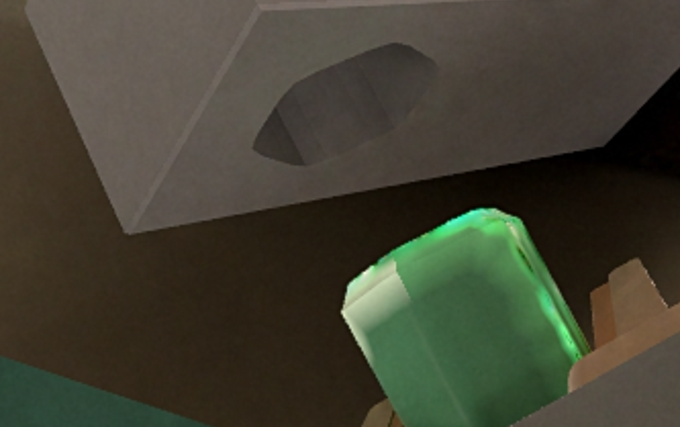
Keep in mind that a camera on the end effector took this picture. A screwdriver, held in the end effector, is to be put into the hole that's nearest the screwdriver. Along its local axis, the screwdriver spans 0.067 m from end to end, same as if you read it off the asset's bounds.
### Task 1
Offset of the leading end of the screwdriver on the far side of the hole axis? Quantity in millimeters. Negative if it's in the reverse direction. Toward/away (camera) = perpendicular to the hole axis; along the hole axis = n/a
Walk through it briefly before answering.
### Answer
Leading end at (420, 239), hole at (348, 107)
Gap along the axis ≈ 18.4 mm
Pushed straight in, it lands at (354, 120)
Its miss has a component of 14.6 px farther from the camera
Scale that way ≈ 3.47 px/mm
Offset = 14.6 / 3.47 = 4.2 mm
=> 4.2
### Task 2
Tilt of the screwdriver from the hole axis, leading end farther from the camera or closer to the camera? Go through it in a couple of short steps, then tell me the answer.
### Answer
If it were straight, the screwdriver would be seen about 71° from end-on
It's seen about 82° from end-on
Its back end leans 82 - 71 = 11° farther from the camera, so its leading end points closer to the camera
=> Closer
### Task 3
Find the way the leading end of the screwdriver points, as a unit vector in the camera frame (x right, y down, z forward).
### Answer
[-0.48, -0.86, 0.15]
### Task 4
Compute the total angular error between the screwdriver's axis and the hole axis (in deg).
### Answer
11°
